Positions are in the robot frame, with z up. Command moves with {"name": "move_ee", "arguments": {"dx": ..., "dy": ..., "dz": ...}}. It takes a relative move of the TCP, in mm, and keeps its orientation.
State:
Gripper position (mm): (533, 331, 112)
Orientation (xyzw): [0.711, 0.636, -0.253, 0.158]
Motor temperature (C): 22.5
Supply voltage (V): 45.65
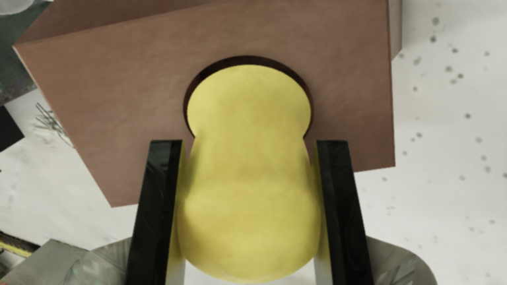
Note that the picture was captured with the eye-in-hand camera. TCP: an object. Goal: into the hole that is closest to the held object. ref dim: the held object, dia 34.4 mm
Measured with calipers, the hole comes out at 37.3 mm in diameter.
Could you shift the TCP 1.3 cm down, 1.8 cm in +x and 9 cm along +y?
{"name": "move_ee", "arguments": {"dx": 18, "dy": 90, "dz": -13}}
